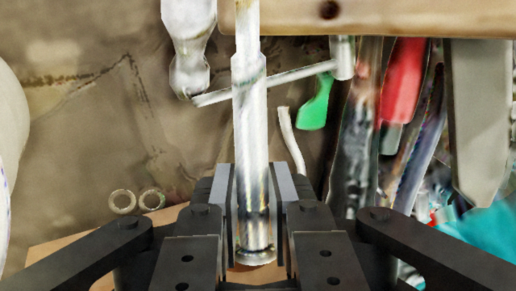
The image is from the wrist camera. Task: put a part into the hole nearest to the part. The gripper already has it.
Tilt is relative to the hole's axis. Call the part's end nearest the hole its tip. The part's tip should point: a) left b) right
b
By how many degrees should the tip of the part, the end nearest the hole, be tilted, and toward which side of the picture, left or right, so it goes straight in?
6° to the right
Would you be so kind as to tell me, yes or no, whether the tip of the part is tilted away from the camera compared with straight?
No
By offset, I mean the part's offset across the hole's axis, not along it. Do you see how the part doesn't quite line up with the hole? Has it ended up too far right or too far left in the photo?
It's ended up too far right.
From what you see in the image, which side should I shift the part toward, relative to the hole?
The left
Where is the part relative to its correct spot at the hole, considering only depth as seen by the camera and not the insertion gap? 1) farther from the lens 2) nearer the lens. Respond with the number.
2
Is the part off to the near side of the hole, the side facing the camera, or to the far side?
near
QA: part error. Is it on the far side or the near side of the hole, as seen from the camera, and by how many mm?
Near side, 3.2 mm
